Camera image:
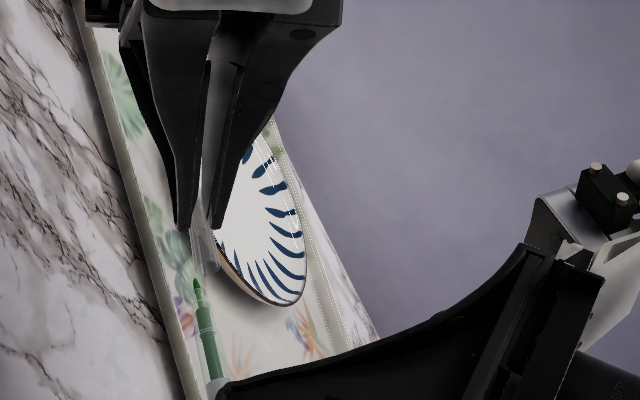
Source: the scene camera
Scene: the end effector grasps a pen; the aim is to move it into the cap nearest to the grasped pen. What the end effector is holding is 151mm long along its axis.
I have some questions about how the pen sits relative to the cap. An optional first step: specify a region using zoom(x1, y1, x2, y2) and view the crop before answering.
zoom(130, 240, 230, 340)
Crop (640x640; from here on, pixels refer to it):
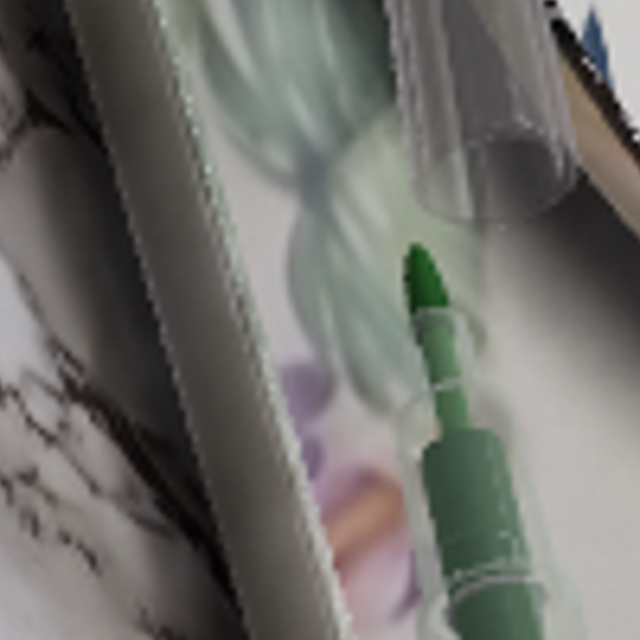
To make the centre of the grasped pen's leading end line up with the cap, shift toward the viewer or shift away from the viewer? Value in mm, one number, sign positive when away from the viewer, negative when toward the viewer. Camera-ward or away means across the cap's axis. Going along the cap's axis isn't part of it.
-0.4
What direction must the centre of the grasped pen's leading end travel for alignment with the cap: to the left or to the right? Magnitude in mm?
Right, 5.6 mm
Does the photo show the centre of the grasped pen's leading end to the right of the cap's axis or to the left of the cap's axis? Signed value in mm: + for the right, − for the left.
-5.6
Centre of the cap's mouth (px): [496, 178]
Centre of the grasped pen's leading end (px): [414, 244]
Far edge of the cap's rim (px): [502, 217]
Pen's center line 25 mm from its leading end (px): [489, 578]
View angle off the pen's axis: 54°
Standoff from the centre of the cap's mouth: 3.6 mm
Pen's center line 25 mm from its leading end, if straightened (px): [467, 589]
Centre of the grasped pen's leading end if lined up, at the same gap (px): [504, 224]
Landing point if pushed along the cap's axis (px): [407, 197]
